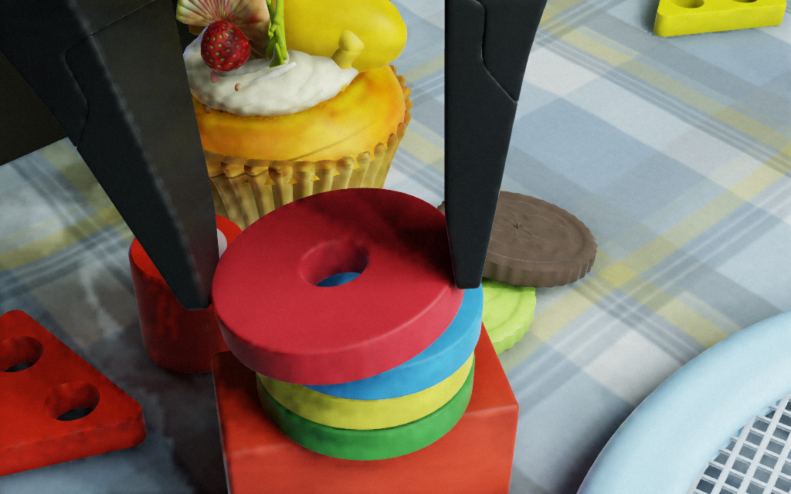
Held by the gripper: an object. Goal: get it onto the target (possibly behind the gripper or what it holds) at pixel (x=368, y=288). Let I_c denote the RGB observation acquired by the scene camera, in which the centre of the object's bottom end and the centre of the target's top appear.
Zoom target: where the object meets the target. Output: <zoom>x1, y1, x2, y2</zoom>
<zoom>110, 24, 580, 494</zoom>
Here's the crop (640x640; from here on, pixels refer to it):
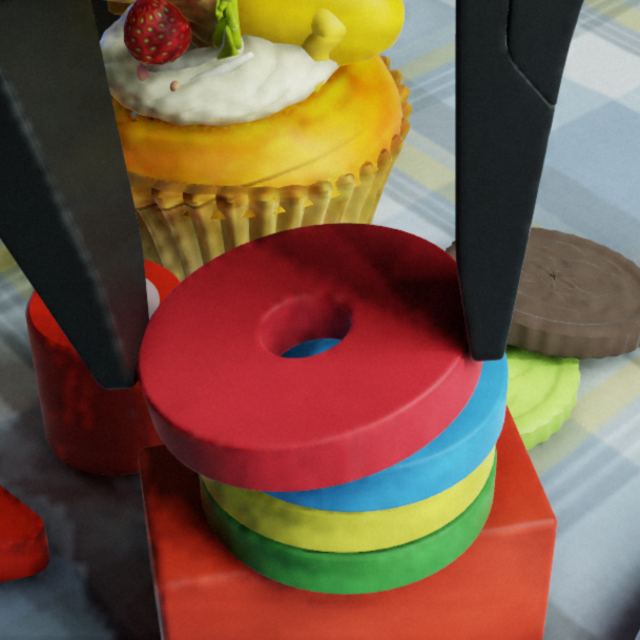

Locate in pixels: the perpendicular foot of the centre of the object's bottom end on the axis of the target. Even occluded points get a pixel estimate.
(352, 307)

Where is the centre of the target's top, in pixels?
(352, 360)

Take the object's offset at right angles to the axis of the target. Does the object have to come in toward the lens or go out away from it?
out

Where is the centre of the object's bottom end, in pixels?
(316, 370)

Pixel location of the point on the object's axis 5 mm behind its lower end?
(309, 341)

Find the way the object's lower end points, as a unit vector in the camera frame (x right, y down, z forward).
[0.17, 0.77, 0.62]

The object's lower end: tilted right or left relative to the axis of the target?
Right

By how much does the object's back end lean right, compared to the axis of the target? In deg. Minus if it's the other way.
-11
